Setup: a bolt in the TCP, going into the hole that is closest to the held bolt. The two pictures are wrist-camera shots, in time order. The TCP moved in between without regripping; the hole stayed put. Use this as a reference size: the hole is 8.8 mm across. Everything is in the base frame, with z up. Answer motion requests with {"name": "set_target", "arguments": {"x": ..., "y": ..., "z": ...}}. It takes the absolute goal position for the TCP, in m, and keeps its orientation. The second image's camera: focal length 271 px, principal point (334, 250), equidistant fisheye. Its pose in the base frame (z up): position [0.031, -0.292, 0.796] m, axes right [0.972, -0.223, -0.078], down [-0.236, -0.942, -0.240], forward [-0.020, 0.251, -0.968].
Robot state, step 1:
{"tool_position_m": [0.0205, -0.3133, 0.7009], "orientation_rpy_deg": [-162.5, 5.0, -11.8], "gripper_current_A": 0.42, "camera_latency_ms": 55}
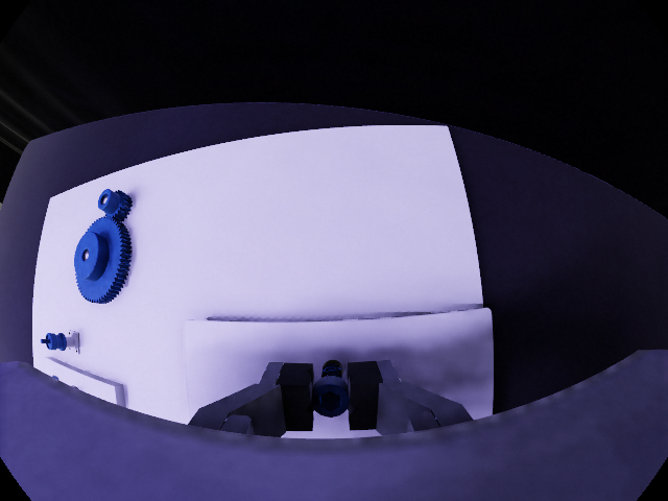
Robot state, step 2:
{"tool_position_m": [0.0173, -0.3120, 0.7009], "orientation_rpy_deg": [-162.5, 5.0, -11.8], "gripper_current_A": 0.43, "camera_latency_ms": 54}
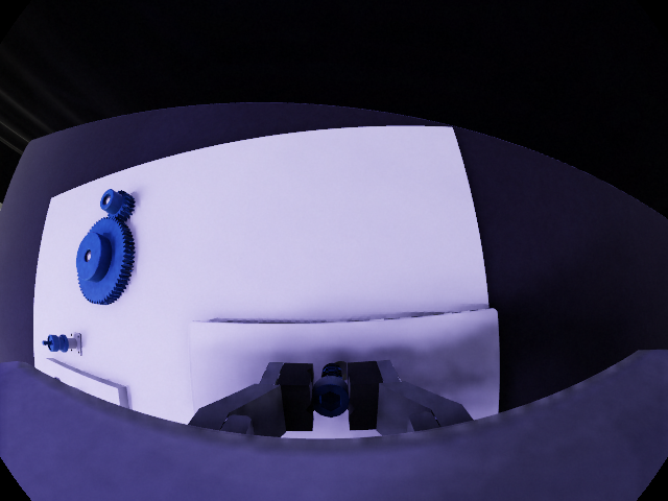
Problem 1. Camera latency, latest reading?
54 ms
